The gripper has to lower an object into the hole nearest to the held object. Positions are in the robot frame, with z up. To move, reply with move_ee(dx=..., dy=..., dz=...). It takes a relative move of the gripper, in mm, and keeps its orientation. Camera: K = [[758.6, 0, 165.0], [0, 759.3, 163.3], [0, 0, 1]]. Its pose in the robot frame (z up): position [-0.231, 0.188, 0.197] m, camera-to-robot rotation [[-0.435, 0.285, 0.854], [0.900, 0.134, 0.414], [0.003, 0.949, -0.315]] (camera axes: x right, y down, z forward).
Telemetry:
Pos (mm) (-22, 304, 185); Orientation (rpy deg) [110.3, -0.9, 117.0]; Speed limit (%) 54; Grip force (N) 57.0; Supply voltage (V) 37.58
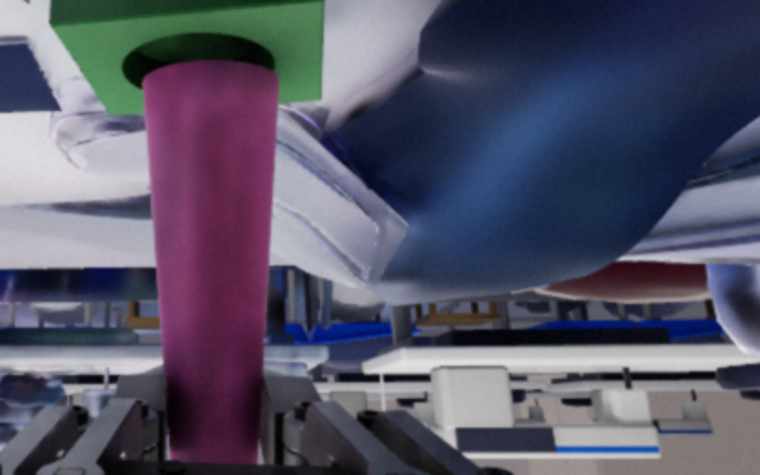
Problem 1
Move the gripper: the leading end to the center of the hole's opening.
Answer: move_ee(dx=-2, dy=-5, dz=-3)
